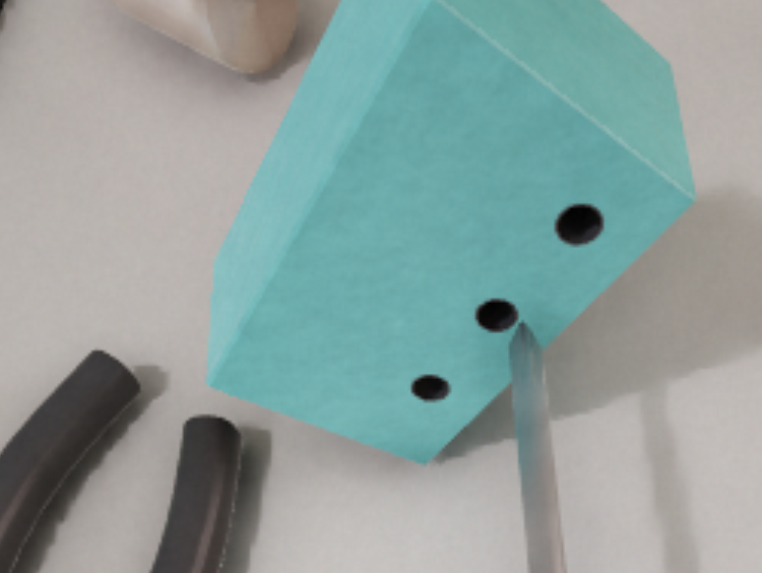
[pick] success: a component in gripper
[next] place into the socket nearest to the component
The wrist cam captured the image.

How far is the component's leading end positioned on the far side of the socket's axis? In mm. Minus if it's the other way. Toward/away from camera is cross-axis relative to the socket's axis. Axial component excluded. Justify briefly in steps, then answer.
Leading end at [522, 324], socket at [496, 315]
Gap along the axis ≈ 2.4 mm
Pushed straight in, it lands at [521, 313]
Its miss has a component of 0.7 px to the near side
Scale that way ≈ 4.42 px/mm
Offset = 0.7 / 4.42 = 0.2 mm
=> -0.2

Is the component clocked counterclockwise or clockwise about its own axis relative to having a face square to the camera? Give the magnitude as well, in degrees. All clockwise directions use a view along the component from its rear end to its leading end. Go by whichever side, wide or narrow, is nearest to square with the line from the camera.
Hard to tell from this view: somewhere between 26° counterclockwise and 55° counterclockwise. A closer look or another angle would help.

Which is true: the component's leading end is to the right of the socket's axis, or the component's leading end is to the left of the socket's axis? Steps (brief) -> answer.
Leading end at [522, 324], socket at [496, 315]
Gap along the axis ≈ 2.4 mm
Pushed straight in, it lands at [521, 313]
Its miss has a component of 25.3 px right
Scale that way ≈ 5.75 px/mm
Offset = 25.3 / 5.75 = 4.4 mm
=> right

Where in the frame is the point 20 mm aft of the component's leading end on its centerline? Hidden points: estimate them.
[532, 418]

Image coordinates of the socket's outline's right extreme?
[516, 314]

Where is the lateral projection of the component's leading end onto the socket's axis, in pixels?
[497, 327]
